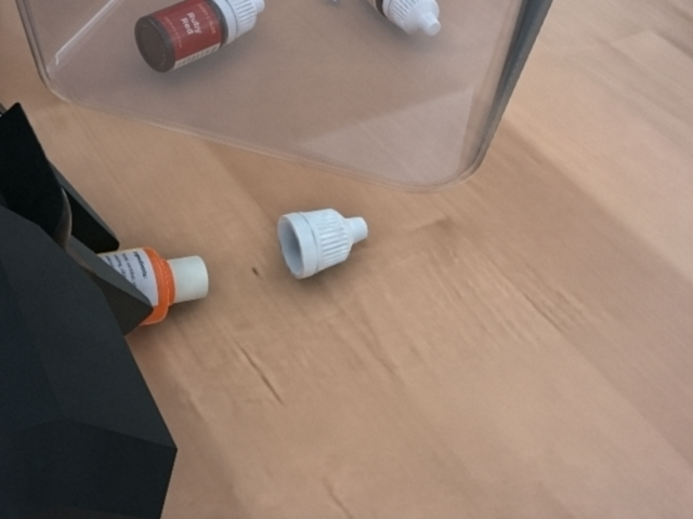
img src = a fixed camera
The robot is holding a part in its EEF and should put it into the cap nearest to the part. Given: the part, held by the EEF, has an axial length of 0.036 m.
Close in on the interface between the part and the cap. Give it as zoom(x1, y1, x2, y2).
zoom(110, 100, 380, 370)
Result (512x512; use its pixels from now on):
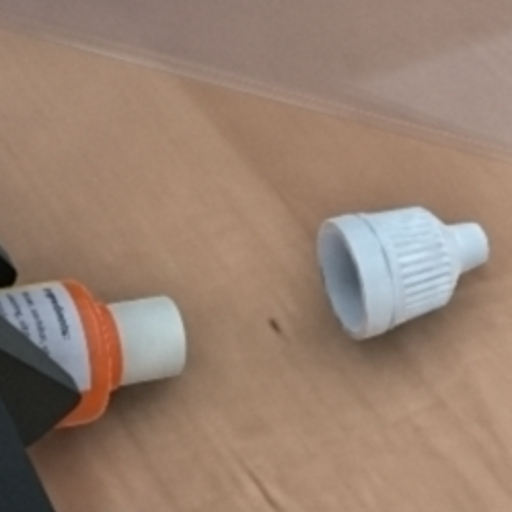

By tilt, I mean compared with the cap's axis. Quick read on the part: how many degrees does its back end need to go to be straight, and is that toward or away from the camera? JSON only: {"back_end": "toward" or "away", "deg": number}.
{"back_end": "away", "deg": 9}

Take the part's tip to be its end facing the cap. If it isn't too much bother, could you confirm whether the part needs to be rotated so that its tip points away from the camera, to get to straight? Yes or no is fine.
No

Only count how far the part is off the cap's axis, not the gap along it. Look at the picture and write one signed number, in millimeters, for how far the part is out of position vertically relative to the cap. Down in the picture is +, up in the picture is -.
+1.0 mm

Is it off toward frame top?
No

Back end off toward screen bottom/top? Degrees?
Toward screen top, 6°

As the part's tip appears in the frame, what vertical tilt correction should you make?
Tip tilted up

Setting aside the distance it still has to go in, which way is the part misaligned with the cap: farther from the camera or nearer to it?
Farther

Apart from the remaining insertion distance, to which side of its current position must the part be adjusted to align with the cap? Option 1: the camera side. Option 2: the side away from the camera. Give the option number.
1
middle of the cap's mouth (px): [341, 280]
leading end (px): [169, 335]
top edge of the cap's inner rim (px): [327, 229]
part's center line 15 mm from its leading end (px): [61, 353]
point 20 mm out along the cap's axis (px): [203, 318]
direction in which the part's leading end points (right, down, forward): [0.85, -0.15, 0.51]
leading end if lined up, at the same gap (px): [173, 326]
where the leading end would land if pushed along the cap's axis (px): [335, 289]
